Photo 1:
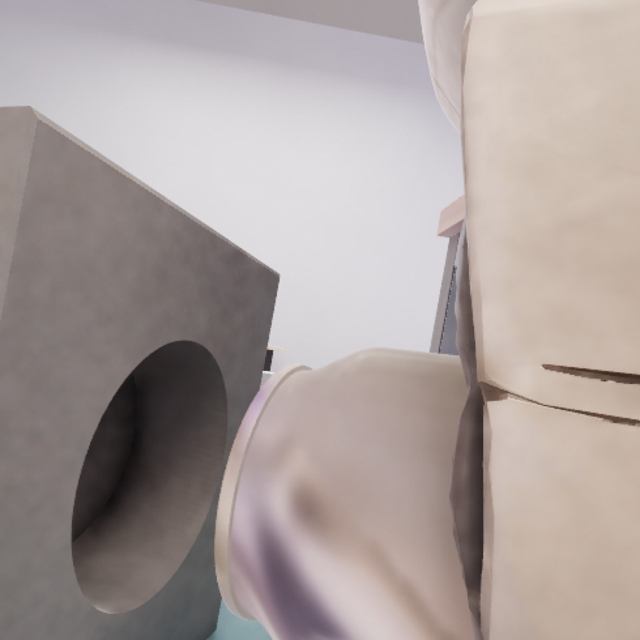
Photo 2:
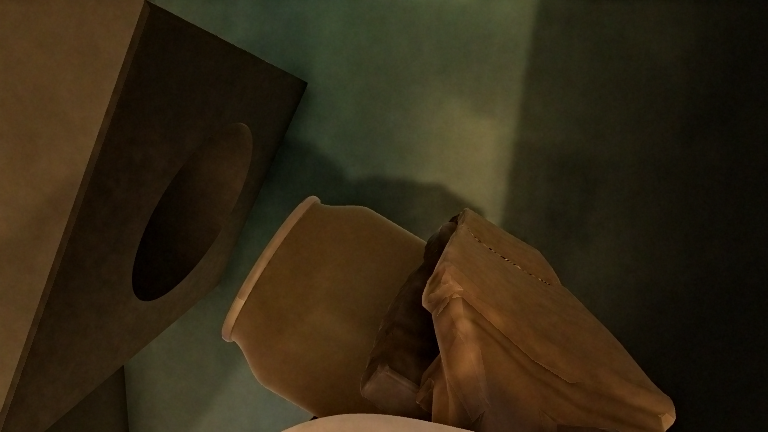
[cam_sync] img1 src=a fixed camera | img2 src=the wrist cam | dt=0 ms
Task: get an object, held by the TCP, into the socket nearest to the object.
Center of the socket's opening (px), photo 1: [167, 472]
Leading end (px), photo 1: [275, 485]
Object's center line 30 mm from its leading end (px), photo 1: [415, 520]
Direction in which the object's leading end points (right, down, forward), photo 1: [-0.89, -0.12, 0.44]
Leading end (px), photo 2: [270, 264]
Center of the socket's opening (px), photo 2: [201, 211]
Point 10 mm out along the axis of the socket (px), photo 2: [228, 224]
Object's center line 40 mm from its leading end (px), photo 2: [373, 323]
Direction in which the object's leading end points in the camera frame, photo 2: [-0.86, -0.51, -0.03]
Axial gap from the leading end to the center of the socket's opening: 30 mm
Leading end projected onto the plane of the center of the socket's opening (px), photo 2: [190, 224]
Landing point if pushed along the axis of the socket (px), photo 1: [162, 453]
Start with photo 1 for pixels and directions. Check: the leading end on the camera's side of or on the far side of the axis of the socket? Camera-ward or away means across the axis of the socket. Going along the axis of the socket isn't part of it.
Camera's side
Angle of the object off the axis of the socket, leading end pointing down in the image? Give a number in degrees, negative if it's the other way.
1.1
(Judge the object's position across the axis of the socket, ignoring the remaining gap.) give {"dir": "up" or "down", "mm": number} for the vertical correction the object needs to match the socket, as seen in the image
{"dir": "down", "mm": 4}
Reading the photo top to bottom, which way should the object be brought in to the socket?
Toward the bottom
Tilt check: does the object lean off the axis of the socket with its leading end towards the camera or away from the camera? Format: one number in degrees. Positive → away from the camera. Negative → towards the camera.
3.9
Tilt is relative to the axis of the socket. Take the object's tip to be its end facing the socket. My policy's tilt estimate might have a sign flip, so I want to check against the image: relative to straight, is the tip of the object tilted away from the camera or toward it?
The tip is tilted away from the camera.
